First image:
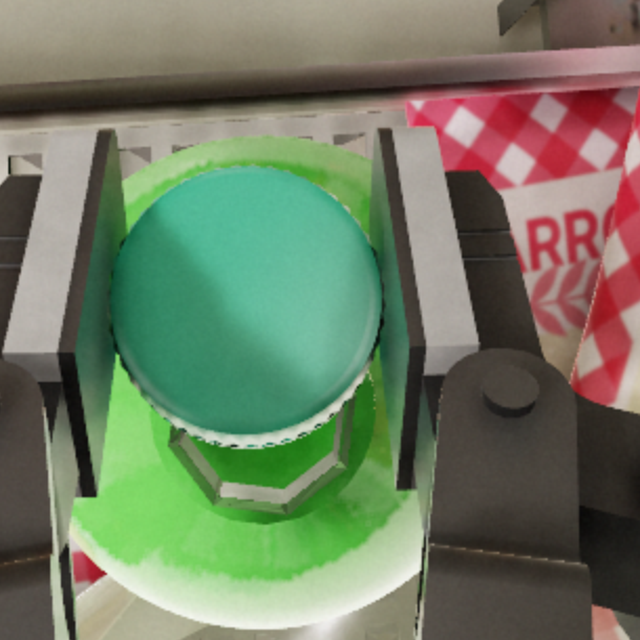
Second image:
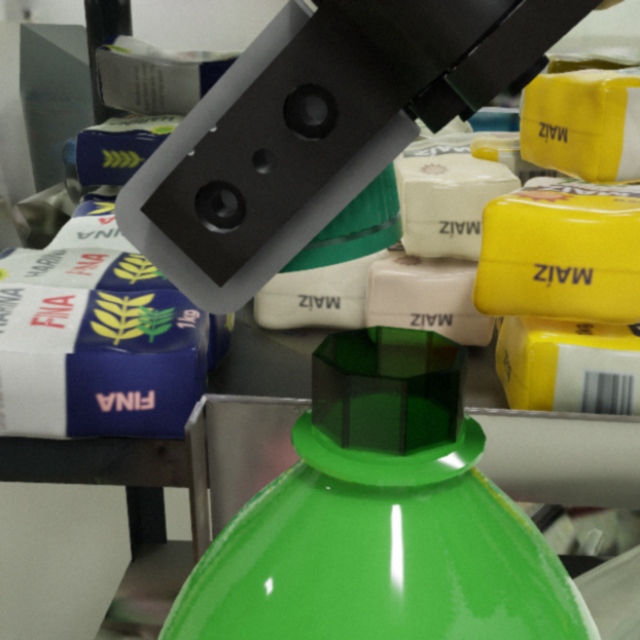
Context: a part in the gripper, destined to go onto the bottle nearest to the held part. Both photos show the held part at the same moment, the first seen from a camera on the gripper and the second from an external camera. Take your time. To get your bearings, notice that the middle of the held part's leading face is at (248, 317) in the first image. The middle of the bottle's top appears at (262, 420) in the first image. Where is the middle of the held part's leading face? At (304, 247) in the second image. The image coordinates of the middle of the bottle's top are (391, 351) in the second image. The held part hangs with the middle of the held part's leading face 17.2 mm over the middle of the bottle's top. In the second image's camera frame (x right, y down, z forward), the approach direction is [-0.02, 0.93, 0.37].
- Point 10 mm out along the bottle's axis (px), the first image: (262, 428)

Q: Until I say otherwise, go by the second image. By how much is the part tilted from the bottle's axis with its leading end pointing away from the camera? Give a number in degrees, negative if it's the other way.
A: -1.2

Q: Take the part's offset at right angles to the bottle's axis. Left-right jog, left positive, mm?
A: -14.3 mm
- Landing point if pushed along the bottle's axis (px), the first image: (251, 314)

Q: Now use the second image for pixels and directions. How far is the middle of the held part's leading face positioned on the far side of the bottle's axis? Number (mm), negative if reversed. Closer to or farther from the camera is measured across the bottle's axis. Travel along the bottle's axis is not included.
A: 0.1
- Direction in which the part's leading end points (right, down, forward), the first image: [-0.05, 0.23, 0.97]
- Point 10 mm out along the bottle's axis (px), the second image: (393, 292)
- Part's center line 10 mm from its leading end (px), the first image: (247, 304)
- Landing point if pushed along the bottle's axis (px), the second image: (304, 349)

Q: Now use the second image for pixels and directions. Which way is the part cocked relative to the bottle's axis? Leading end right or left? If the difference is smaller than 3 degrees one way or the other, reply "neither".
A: Right

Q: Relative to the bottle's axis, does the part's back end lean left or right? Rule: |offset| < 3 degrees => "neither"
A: Left

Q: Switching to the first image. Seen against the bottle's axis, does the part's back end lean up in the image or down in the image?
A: Up

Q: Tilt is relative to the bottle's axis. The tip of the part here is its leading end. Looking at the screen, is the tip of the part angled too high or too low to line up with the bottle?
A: Too low
